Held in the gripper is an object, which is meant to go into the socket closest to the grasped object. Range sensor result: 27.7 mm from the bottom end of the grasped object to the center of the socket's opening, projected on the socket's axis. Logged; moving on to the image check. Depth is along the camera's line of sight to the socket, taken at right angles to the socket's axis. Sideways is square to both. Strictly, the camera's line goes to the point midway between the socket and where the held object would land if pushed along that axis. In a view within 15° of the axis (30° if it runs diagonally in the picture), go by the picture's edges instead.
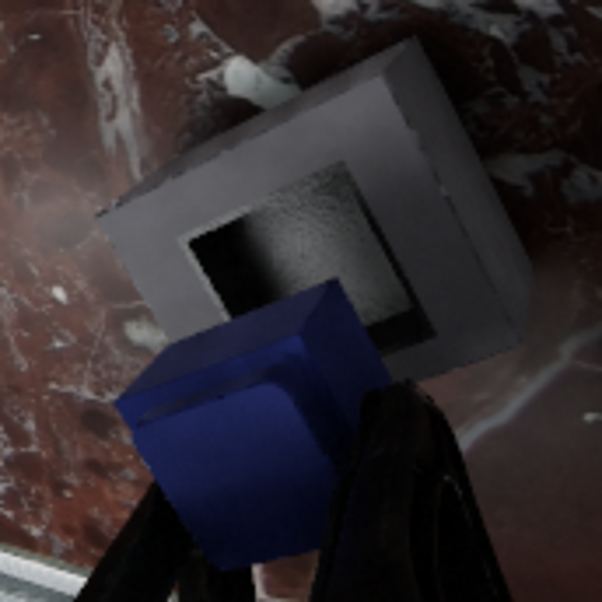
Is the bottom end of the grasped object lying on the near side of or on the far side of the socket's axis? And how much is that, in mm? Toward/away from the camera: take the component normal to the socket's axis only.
far side, 2 mm

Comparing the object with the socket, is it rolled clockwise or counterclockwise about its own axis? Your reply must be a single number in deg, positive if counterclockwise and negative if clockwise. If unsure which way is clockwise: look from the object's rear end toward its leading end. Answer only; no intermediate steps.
0

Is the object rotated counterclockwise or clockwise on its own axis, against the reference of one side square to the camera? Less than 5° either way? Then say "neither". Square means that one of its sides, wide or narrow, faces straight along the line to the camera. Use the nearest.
clockwise

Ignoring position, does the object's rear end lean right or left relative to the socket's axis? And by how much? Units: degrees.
left, 2°

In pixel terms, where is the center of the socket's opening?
(304, 286)

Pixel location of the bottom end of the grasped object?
(296, 399)

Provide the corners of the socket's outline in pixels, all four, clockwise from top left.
(186, 241), (339, 170), (426, 332), (273, 388)

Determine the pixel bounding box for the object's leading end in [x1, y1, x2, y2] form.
[166, 275, 432, 502]

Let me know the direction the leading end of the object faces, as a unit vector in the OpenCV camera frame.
[0.29, -0.28, 0.91]

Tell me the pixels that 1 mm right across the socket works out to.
5.5

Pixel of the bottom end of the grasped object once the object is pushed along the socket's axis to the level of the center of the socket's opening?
(338, 320)
